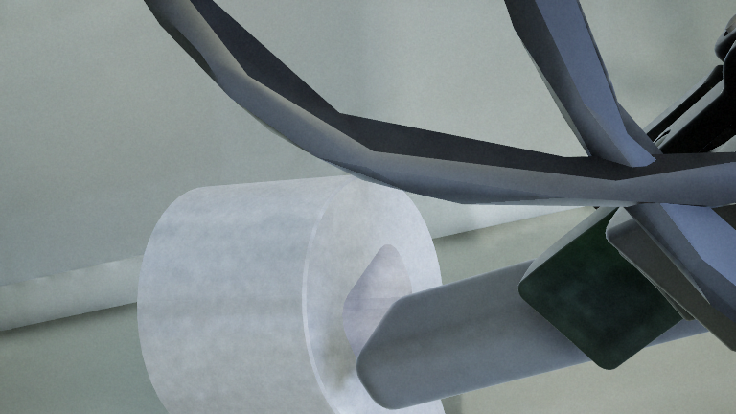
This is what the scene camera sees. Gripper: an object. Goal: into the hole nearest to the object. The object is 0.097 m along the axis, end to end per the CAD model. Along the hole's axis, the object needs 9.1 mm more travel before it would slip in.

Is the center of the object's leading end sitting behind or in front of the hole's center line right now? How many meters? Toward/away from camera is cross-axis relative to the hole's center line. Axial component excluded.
in front, 0.0139 m
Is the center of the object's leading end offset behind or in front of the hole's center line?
in front
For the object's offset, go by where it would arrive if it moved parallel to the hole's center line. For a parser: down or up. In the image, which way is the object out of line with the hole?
down
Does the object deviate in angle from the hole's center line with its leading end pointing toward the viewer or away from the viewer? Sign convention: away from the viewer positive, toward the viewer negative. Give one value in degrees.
6
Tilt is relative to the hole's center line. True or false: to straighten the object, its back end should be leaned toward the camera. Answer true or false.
false
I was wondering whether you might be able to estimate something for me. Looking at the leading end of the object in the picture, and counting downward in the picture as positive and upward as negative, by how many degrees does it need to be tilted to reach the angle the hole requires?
-11°
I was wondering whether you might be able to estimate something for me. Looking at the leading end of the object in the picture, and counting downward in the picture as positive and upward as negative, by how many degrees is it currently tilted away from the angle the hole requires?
+11°
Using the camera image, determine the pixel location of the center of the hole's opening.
(378, 305)
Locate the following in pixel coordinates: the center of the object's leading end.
(382, 357)
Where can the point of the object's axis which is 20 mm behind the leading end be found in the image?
(465, 334)
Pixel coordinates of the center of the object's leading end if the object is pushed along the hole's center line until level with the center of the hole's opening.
(341, 358)
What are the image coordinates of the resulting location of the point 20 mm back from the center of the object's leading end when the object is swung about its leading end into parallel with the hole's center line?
(474, 354)
